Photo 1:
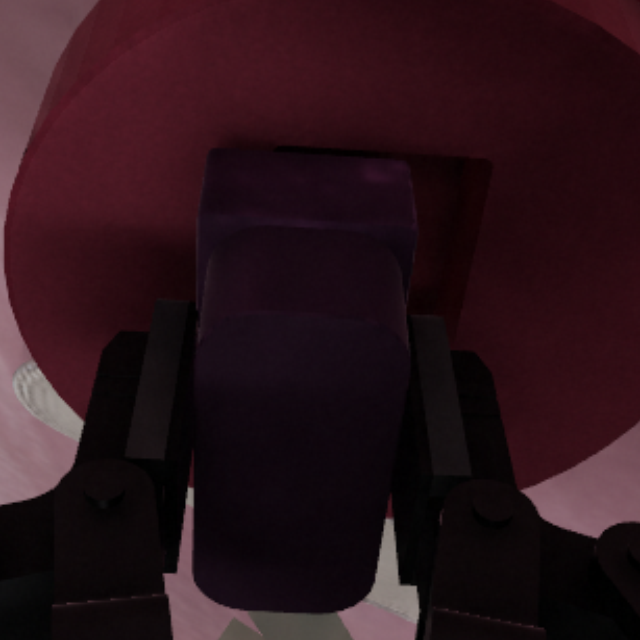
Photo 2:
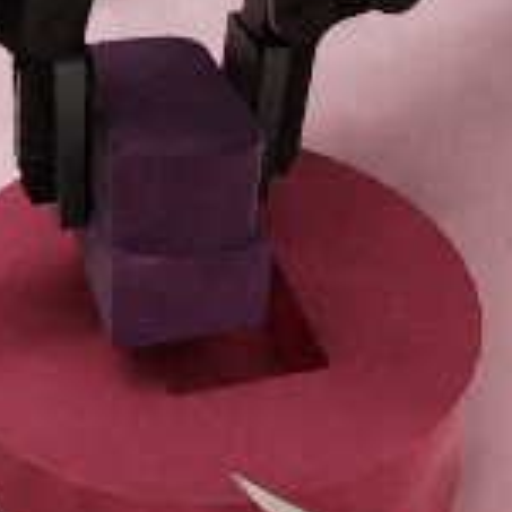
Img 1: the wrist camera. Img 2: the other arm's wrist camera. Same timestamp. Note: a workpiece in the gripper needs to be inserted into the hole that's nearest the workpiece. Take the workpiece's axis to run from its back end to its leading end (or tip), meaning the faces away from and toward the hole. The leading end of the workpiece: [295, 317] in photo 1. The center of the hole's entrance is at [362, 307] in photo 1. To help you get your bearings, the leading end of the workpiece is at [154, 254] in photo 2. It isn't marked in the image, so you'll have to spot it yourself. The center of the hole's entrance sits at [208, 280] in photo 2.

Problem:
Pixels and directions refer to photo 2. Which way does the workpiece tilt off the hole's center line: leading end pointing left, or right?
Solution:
right

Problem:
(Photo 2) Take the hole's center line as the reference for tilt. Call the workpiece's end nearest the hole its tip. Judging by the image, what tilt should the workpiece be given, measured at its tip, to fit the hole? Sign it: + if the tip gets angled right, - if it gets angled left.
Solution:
-2°

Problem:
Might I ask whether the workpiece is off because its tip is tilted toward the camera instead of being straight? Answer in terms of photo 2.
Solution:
Yes

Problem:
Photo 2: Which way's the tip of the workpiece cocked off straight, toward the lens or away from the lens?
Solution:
Toward
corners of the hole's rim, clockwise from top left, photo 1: [272, 144], [495, 158], [433, 435], [258, 425]
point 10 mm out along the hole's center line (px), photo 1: [364, 347]
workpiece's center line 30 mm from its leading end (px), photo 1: [293, 437]
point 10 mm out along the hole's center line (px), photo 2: [212, 244]
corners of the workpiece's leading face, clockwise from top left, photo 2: [62, 196], [189, 179], [266, 324], [113, 350]
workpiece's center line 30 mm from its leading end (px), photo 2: [160, 129]
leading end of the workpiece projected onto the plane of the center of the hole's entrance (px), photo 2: [153, 279]
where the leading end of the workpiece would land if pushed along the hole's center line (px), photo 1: [296, 290]
